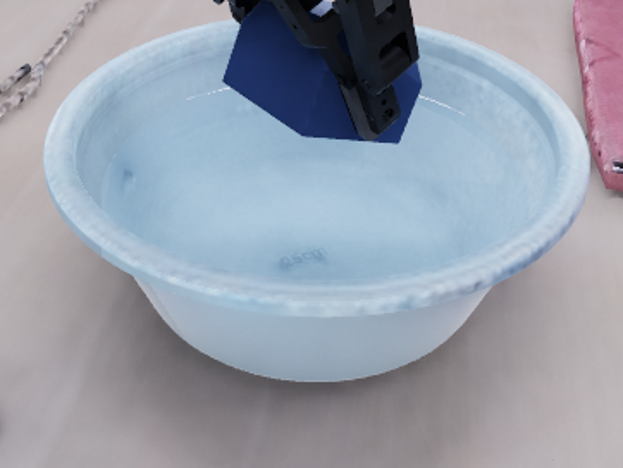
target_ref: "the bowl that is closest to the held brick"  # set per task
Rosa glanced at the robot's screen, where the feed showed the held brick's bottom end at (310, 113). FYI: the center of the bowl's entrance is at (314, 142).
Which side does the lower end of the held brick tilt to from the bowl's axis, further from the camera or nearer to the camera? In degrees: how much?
nearer, 15°

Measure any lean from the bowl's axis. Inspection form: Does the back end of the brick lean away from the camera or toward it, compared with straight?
The back end leans 15° away from the camera.

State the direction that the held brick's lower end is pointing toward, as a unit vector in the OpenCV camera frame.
[-0.32, 0.89, 0.31]

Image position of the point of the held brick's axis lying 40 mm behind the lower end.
(338, 36)

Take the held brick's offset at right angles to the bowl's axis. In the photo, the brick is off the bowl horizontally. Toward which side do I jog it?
The right side

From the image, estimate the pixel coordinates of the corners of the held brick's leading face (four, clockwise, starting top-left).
(220, 81), (316, 92), (399, 144), (302, 138)

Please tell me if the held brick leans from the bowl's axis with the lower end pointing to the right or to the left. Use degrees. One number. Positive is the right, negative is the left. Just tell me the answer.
-18

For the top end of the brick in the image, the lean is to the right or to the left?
right

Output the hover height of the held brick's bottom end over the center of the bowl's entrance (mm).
16.3 mm

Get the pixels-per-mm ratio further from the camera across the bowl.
1.1

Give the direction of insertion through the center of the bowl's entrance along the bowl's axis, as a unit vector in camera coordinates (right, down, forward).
[0.00, 0.83, 0.55]

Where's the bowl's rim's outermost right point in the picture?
(547, 147)

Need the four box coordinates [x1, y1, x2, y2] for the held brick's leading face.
[220, 81, 399, 144]

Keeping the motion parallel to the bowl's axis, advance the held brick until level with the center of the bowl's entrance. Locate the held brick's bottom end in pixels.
(309, 141)
